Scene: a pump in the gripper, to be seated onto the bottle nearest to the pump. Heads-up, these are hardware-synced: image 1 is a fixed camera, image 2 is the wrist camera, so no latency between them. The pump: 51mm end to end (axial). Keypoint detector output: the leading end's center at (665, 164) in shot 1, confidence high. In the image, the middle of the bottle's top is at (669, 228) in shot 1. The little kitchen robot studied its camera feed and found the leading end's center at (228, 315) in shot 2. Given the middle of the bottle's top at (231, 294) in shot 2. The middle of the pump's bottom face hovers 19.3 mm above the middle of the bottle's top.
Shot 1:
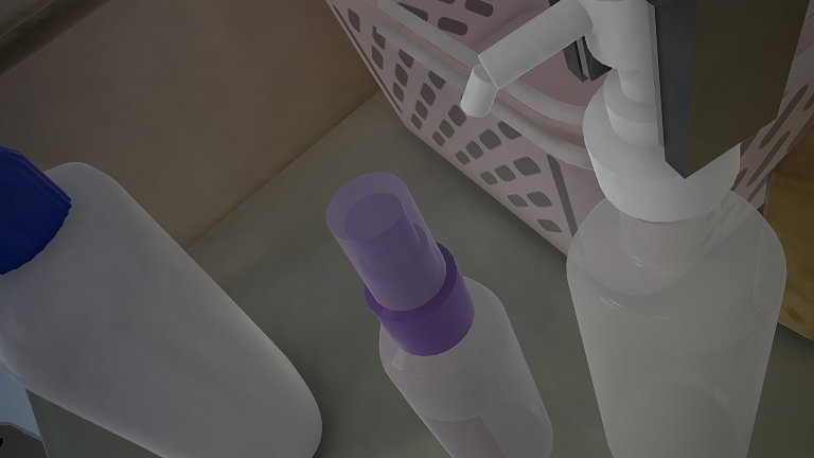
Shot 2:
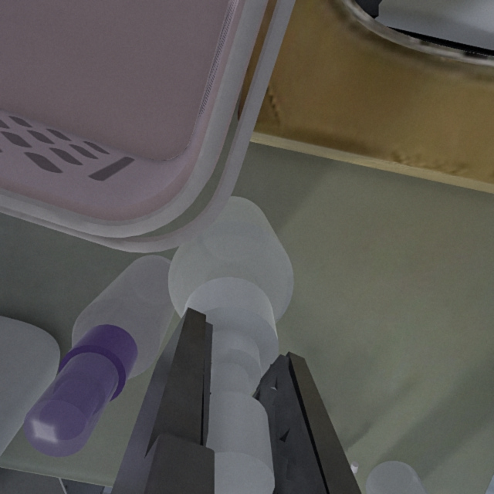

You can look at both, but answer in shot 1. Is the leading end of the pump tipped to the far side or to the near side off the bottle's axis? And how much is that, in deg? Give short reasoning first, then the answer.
Leading end at (665, 164)
30 mm back along its center line: (641, 63)
If it were straight, that would be at (662, 33)
The difference has a component of 23.9 px to the near side
At about 4.22 px/mm, that's 23.9 / 4.22 = 5.7 mm
Its back end leans asin(5.7 / 30) = 11° that way, so its leading end points to the far side
Final answer: far side, 11°
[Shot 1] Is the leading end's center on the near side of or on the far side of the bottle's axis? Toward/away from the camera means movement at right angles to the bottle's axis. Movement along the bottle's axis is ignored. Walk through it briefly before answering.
Shot 1: leading end at (665, 164), bottle at (669, 228)
Shot 2: leading end at (228, 315), bottle at (231, 294)
Let g be the gap along the axis, d the offset away from shot 1's camera, and s the offset to the right in shot 1
s ≈ -0.3 mm
In shot 1 it looks 12.1 mm out along the axis: 0.6 g + 0.8 d = 12.1
In shot 2 it looks 5.9 mm out along the axis: 0.33 g - 0.85 d - 0.42 s = 5.9
Solving: g = 19.3 mm, d = 0.7 mm
Final answer: far side
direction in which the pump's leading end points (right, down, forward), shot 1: [0.45, 0.43, 0.79]
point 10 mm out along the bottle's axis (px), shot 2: (230, 305)
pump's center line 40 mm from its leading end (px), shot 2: (222, 436)
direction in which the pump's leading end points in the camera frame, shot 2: [-0.01, -0.41, 0.91]
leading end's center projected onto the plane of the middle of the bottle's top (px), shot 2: (229, 293)
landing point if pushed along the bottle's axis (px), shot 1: (667, 225)
